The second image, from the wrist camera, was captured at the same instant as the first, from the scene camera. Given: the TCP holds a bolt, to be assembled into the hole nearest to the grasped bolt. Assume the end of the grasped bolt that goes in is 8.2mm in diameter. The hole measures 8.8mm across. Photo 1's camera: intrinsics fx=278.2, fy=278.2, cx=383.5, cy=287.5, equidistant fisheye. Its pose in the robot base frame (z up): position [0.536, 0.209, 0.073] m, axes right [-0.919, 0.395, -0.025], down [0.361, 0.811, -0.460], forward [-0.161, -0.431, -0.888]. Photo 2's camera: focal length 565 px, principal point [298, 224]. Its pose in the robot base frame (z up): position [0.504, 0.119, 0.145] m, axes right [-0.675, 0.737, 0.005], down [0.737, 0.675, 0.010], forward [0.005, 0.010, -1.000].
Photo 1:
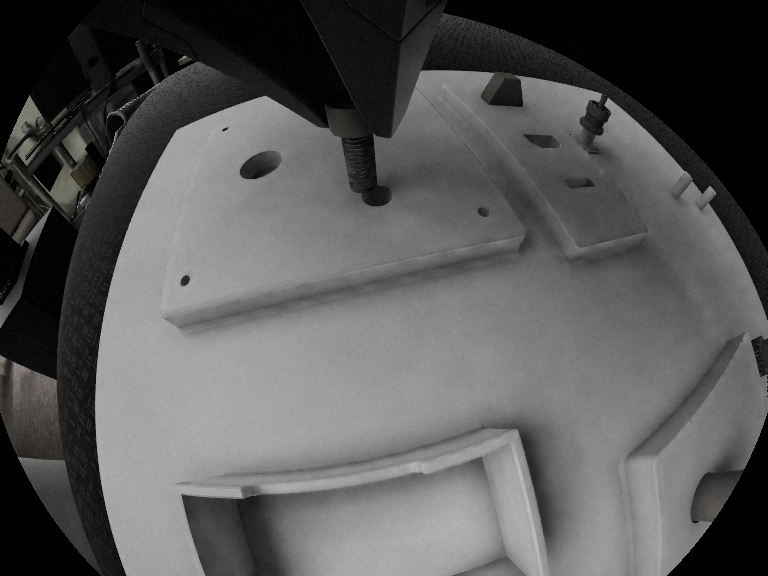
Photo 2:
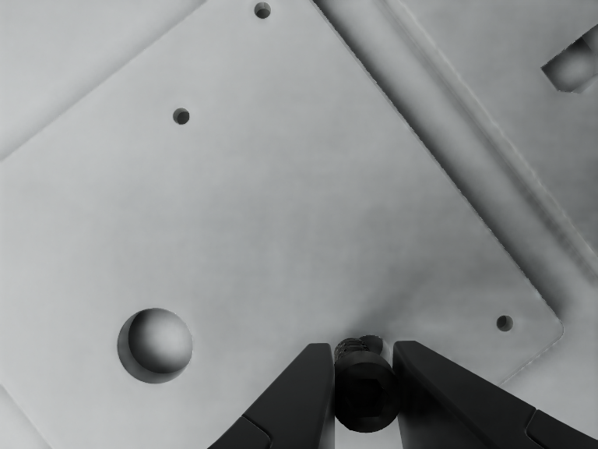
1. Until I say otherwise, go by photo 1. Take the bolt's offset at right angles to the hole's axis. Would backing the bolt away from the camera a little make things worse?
Yes

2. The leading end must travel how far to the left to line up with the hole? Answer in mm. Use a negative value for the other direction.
-3.7

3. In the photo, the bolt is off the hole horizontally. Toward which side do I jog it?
The right side
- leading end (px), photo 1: [363, 184]
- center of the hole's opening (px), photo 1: [377, 195]
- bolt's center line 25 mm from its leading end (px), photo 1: [353, 109]
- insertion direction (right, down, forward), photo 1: [0.03, 0.46, 0.89]
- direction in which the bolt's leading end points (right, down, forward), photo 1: [0.04, 0.44, 0.89]
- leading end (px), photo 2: [351, 355]
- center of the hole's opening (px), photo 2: [370, 354]
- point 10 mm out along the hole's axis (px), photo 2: [376, 365]
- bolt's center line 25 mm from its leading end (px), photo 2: [364, 391]
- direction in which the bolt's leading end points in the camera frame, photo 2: [0.00, -0.03, 1.00]
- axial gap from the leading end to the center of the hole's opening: 2.6 mm
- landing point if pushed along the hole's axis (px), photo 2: [350, 352]
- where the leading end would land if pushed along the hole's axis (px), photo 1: [364, 190]
